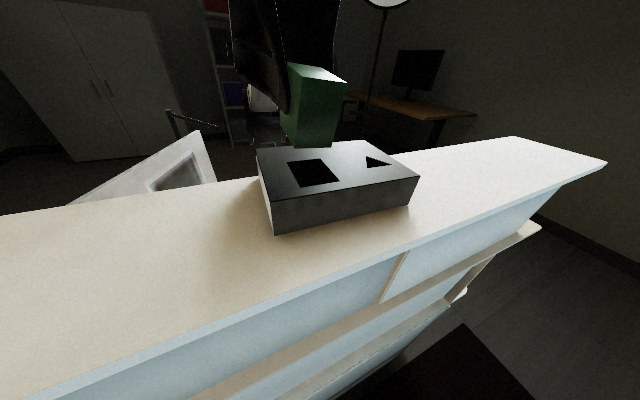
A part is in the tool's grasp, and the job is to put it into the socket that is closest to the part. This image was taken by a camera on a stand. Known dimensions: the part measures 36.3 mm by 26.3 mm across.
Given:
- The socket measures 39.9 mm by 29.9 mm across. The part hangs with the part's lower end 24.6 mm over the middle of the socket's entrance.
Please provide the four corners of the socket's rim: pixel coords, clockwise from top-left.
[286, 162], [320, 158], [340, 181], [300, 187]
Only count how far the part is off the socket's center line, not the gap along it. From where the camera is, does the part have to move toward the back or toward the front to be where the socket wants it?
front
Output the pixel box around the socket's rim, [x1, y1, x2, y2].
[286, 158, 340, 187]
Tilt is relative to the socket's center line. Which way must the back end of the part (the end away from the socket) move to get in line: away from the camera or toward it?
Away from the camera
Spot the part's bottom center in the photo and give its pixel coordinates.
[304, 135]
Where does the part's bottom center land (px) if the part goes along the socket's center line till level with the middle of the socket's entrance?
[304, 166]
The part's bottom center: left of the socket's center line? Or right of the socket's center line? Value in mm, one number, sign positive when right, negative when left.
-5.9
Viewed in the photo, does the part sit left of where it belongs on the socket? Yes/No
Yes
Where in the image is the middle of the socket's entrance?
[311, 171]
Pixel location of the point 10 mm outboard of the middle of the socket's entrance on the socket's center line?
[311, 158]
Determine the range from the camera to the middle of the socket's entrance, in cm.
14.4 cm
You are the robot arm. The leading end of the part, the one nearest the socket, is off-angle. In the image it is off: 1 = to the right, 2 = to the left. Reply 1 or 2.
2
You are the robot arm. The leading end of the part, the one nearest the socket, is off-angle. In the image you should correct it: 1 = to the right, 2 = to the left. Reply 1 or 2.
1
